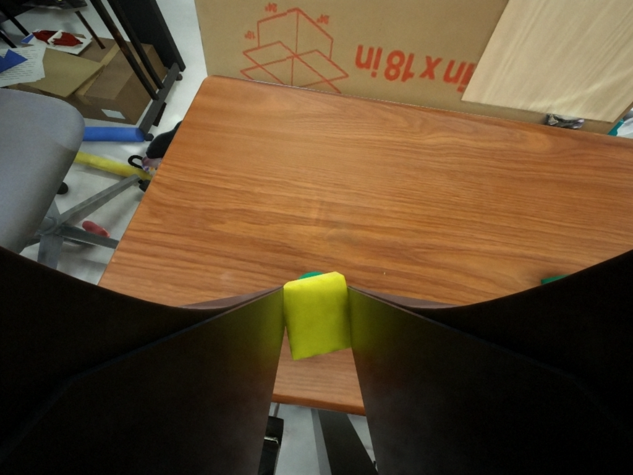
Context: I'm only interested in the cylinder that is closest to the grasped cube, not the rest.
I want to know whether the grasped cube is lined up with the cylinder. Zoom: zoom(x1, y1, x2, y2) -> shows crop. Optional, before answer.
zoom(260, 230, 390, 360)
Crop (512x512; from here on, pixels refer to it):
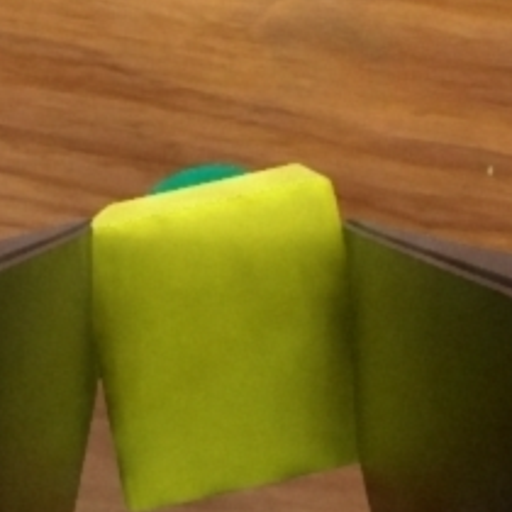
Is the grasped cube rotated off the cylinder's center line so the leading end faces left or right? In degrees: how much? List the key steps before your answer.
Leading end at (224, 289)
20 mm back along its center line: (226, 327)
If it were straight, that would be at (235, 274)
The difference has a component of 8.6 px left
At about 8.51 px/mm, that's 8.6 / 8.51 = 1.0 mm
Its top leans asin(1.0 / 20) = 3° that way, so its leading end points right
So: Right, 3 degrees
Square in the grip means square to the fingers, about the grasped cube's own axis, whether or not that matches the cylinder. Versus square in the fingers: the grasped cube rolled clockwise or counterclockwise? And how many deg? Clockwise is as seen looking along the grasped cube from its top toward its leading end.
Counterclockwise, 11 degrees
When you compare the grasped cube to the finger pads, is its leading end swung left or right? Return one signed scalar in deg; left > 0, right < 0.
0
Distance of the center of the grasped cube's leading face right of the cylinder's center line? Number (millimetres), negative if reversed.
0.6
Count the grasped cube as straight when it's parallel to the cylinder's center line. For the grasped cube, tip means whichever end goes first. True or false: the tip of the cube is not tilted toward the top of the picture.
False
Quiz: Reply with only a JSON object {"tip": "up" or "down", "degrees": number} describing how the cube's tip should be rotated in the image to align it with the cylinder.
{"tip": "down", "degrees": 17}
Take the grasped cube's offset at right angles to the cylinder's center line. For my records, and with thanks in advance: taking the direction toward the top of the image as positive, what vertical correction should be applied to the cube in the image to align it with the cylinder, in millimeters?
+4.6 mm
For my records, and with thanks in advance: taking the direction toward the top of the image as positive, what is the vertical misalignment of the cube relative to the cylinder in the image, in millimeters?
-4.6 mm
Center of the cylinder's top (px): (218, 261)
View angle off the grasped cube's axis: 12 degrees
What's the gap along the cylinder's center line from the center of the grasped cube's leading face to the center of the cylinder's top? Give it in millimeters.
Can't tell exactly when looking along the axis: about 0 to 8 mm. A look from the side would settle it.
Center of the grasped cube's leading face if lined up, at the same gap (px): (220, 256)
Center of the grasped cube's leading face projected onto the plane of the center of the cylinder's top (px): (222, 293)
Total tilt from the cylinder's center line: 17 degrees
